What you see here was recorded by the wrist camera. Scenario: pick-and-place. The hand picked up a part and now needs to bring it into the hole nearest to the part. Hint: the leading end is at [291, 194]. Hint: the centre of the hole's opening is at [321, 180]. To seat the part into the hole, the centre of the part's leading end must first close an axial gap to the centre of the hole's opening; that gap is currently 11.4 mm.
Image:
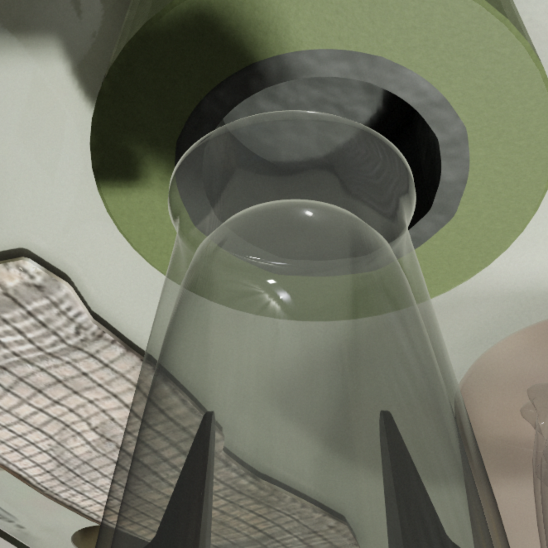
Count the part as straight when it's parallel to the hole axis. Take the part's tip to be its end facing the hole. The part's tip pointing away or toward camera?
toward
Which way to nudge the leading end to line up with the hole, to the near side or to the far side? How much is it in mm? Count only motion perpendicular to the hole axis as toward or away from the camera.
far side, 6 mm
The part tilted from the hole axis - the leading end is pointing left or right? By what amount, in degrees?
left, 1°
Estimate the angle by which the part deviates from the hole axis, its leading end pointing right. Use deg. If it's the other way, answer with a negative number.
-1
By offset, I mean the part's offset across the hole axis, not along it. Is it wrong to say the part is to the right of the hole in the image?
Yes
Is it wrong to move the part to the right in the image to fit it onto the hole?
No
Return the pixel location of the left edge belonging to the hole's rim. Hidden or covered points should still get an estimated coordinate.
[201, 182]
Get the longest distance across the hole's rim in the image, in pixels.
239 px
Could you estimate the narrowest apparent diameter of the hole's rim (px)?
182 px
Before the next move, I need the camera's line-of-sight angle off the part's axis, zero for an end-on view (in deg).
49°
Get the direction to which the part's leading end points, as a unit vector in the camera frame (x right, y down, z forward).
[-0.01, -0.79, 0.61]
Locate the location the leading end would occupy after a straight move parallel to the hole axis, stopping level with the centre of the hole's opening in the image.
[291, 163]
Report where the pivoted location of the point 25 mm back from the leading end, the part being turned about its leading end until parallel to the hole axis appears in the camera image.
[290, 272]
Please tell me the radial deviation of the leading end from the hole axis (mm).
9 mm
